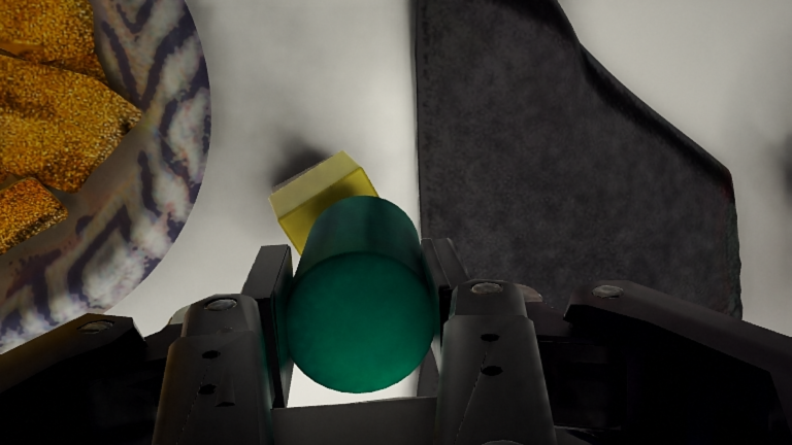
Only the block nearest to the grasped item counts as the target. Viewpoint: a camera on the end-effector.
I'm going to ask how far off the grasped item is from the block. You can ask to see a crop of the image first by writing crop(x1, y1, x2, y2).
crop(200, 105, 540, 445)
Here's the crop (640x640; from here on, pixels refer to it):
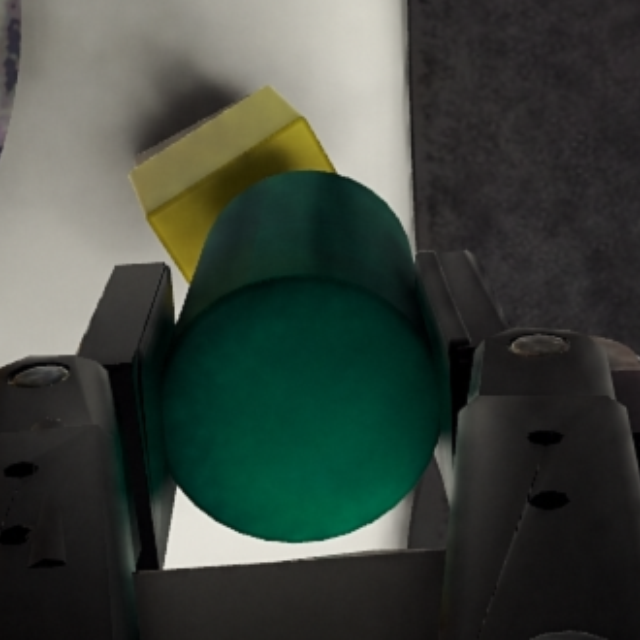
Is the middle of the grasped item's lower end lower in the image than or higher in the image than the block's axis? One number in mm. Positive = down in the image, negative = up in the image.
-1.7
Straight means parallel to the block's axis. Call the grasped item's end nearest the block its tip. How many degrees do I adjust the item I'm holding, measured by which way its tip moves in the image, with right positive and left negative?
-14°
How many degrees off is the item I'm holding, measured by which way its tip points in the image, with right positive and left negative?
14°
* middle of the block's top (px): (270, 240)
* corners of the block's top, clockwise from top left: (143, 213), (305, 114), (389, 265), (236, 361)
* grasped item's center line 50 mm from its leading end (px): (306, 404)
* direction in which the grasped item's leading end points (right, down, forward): [-0.04, -0.25, 0.97]
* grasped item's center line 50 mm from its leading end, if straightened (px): (419, 402)
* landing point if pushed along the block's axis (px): (270, 230)
